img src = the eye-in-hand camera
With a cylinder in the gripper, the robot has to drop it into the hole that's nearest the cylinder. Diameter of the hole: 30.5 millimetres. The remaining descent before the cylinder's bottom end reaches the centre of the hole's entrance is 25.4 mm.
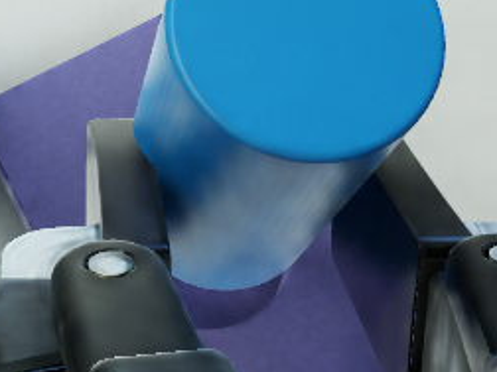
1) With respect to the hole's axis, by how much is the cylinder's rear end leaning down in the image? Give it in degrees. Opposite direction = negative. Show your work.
Bottom at [218, 190]
50 mm back along its center line: [287, 59]
If it were straight, that would be at [260, 78]
The difference has a component of 19.6 px up in the image
At about 8.62 px/mm, that's 19.6 / 8.62 = 2.3 mm
Its rear end leans asin(2.3 / 50) = 3° that way, so its bottom points down in the image
=> -3
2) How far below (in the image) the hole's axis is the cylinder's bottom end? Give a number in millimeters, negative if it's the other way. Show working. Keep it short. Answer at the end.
Bottom at [218, 190], hole at [203, 234]
Gap along the axis ≈ 25.4 mm
Pushed straight in, it lands at [204, 228]
Its miss has a component of 6.8 px up in the image
Scale that way ≈ 6.02 px/mm
Offset = 6.8 / 6.02 = 1.1 mm
=> -1.1
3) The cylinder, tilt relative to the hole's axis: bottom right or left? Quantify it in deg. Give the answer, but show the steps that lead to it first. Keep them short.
Bottom at [218, 190]
50 mm back along its center line: [287, 59]
If it were straight, that would be at [260, 78]
The difference has a component of 27.8 px right
At about 9.13 px/mm, that's 27.8 / 9.13 = 3.0 mm
Its rear end leans asin(3.0 / 50) = 3° that way, so its bottom points left
=> left, 3°
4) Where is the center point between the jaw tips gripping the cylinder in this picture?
[235, 179]
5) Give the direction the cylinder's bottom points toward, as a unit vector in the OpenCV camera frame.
[-0.07, 0.43, 0.90]
